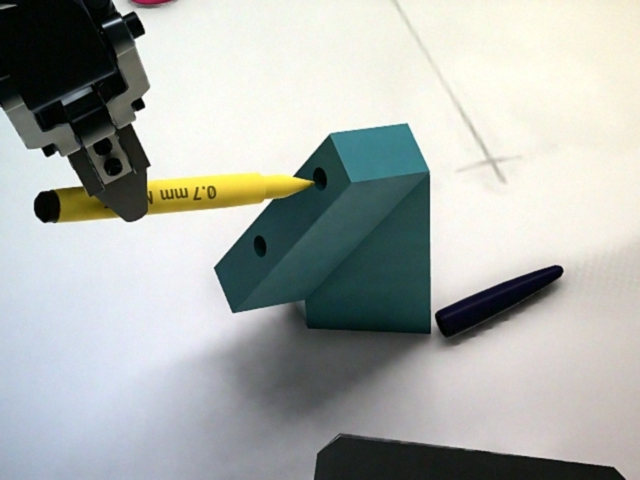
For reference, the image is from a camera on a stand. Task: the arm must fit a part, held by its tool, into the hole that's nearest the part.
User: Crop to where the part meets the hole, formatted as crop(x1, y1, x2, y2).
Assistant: crop(230, 130, 340, 240)
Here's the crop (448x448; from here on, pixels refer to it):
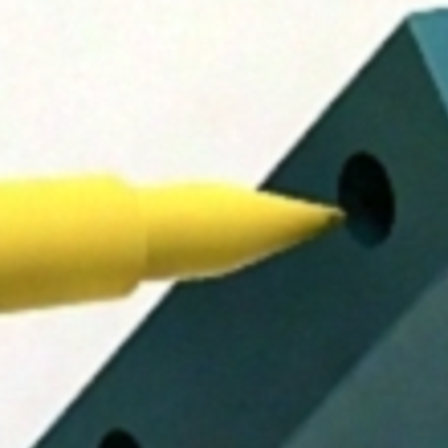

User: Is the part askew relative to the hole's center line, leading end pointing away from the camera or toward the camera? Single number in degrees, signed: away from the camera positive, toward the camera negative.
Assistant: -1

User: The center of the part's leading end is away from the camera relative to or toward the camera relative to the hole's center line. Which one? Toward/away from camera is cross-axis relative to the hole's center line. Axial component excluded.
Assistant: Away

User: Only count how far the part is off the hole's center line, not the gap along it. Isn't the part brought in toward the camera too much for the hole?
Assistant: No

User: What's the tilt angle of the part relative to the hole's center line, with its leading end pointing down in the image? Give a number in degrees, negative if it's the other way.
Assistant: 3
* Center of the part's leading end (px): (344, 216)
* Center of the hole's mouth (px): (366, 199)
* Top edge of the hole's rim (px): (359, 151)
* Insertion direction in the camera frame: [0.81, -0.14, 0.57]
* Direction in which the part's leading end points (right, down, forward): [0.83, -0.09, 0.55]
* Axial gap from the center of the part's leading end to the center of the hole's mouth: 1.5 mm
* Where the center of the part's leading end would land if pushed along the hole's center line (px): (359, 214)
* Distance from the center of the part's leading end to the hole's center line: 1.6 mm
